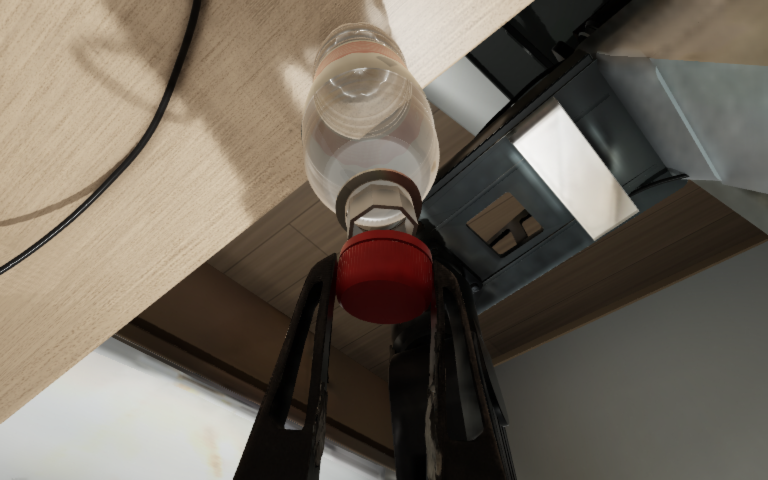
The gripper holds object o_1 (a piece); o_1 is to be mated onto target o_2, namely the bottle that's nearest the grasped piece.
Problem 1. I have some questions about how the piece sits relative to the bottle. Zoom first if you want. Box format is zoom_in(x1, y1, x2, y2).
zoom_in(270, 150, 460, 340)
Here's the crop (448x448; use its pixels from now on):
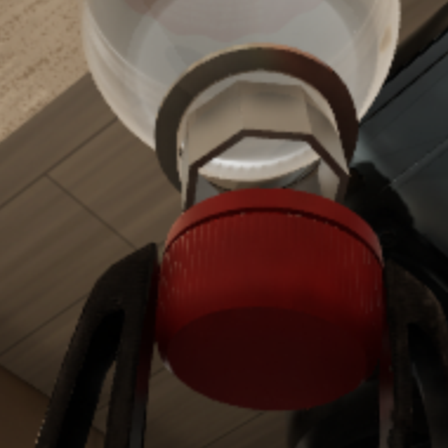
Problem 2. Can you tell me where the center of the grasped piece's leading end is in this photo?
(273, 258)
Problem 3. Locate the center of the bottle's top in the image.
(265, 197)
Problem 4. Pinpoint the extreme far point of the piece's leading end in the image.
(285, 318)
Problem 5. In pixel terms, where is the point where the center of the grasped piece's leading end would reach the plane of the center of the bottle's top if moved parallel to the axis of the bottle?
(266, 207)
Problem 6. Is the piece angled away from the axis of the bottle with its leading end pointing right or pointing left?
Right
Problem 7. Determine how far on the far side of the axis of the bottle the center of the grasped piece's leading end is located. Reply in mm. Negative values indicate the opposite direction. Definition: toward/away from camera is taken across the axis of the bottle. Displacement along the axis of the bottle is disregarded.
1.9
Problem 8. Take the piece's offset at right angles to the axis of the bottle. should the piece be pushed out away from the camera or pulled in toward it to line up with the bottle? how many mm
pulled in toward the camera, 1.9 mm
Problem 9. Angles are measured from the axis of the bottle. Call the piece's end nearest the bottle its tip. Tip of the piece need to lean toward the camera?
No
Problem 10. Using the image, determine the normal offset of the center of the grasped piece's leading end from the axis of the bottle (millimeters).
1.9 mm
